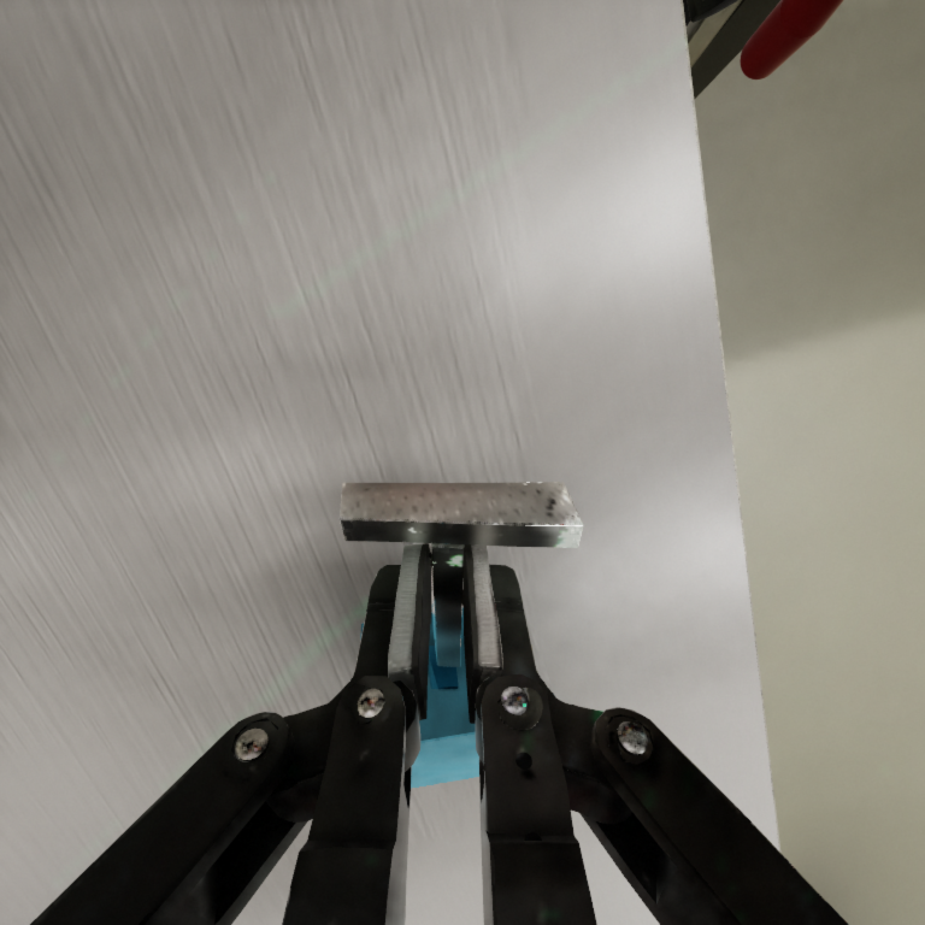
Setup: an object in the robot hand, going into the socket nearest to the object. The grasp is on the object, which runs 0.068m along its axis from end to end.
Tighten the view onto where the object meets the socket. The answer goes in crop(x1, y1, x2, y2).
crop(350, 520, 560, 730)
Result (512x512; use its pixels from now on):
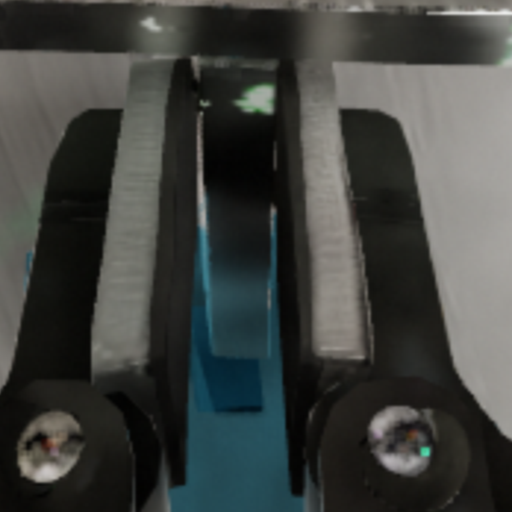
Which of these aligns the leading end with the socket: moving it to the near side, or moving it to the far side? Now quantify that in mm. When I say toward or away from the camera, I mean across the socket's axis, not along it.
2 mm to the near side
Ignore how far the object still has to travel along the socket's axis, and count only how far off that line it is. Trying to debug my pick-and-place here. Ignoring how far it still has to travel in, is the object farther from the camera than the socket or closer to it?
Farther
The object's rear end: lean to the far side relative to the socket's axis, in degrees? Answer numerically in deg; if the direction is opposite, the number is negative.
1
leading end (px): [235, 312]
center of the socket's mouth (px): [223, 357]
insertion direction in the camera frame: [0.08, 0.75, 0.66]
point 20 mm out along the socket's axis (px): [205, 288]
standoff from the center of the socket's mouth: 7 mm
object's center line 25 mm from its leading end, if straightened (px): [214, 215]
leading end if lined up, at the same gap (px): [217, 334]
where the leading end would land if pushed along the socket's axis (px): [240, 336]
